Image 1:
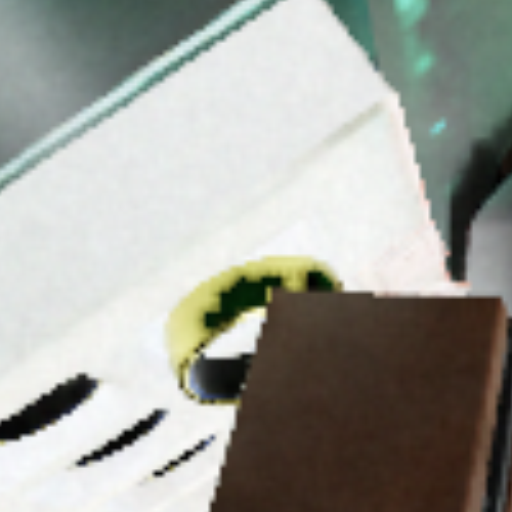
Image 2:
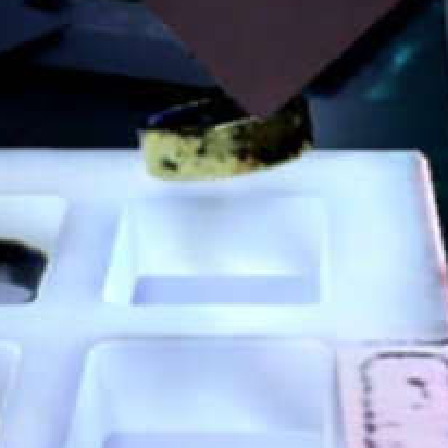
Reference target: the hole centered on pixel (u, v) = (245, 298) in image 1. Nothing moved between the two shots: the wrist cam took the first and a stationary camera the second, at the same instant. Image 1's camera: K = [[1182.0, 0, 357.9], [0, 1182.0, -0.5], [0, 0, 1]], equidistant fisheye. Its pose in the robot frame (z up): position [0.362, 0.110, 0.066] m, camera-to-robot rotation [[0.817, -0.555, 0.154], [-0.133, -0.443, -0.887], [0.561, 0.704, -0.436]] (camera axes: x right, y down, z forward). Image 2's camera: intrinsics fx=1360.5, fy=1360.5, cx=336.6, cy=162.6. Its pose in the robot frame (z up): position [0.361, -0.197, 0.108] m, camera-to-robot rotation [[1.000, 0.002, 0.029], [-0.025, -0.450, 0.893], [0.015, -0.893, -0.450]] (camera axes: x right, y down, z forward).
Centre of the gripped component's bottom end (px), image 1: (250, 310)
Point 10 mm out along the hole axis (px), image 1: (285, 358)
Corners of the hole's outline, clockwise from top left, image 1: (131, 335), (310, 214), (342, 265), (189, 369)
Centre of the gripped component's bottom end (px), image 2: (230, 160)
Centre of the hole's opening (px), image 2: (221, 247)
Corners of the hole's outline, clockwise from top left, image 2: (128, 197), (324, 198), (327, 303), (102, 304)
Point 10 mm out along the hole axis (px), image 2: (219, 179)
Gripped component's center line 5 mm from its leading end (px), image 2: (224, 125)
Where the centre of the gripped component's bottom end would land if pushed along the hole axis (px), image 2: (231, 198)
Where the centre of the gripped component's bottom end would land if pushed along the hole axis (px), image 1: (225, 272)
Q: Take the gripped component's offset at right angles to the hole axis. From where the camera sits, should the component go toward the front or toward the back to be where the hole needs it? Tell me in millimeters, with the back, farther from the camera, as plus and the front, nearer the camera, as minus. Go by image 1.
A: +13.6 mm
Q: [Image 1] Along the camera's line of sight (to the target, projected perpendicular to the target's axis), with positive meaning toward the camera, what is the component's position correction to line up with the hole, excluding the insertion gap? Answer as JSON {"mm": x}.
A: {"mm": -13.6}
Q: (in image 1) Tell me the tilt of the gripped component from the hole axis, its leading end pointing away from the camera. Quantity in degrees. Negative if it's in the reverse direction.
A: 14
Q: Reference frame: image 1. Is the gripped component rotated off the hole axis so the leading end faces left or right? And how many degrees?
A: Right, 9 degrees
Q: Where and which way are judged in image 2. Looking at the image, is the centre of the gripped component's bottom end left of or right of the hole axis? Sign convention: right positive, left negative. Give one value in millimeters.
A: 1.5
